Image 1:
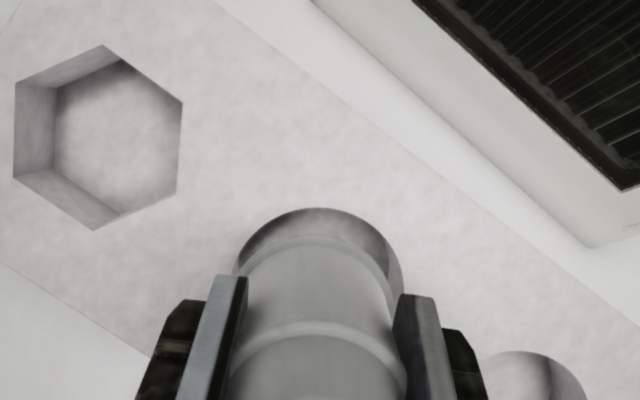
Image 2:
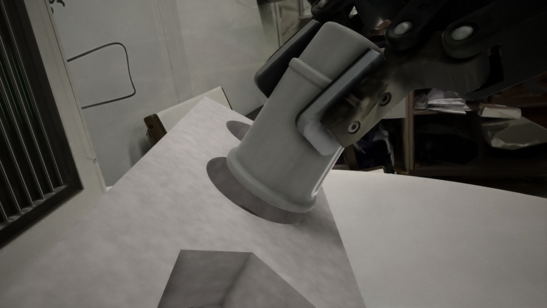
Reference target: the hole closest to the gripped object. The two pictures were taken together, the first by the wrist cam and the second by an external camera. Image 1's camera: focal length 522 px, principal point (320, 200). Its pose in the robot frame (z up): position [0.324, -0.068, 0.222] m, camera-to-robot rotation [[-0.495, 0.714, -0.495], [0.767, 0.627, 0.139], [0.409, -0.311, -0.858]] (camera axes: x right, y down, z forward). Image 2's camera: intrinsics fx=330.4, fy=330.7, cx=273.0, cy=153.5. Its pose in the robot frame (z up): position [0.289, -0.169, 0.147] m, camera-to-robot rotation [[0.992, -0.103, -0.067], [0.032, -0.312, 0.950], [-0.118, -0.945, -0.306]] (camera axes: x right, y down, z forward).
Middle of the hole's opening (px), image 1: (317, 293)
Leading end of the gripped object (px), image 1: (310, 311)
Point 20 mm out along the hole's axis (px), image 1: (320, 321)
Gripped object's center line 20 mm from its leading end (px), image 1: (312, 343)
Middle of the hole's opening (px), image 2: (256, 187)
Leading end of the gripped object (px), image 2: (269, 181)
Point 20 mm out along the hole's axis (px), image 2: (278, 150)
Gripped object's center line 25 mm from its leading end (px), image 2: (297, 134)
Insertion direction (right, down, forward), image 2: [-0.48, 0.83, 0.29]
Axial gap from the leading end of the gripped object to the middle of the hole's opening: 5.4 mm
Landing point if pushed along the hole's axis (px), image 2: (264, 190)
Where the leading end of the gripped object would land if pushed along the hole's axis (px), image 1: (310, 304)

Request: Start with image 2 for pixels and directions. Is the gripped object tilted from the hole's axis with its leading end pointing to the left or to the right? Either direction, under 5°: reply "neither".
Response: neither

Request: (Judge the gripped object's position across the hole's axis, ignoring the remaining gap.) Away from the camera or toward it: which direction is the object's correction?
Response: Toward the camera.

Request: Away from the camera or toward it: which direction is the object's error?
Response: Away from the camera.

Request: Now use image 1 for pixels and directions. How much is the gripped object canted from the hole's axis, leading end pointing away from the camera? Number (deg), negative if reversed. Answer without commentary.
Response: 0
